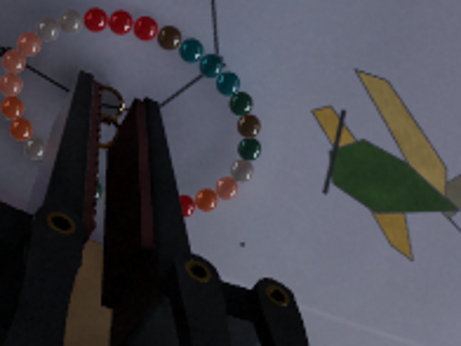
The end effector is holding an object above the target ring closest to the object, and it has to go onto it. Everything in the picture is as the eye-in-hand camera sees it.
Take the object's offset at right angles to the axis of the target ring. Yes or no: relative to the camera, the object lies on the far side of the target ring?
Yes
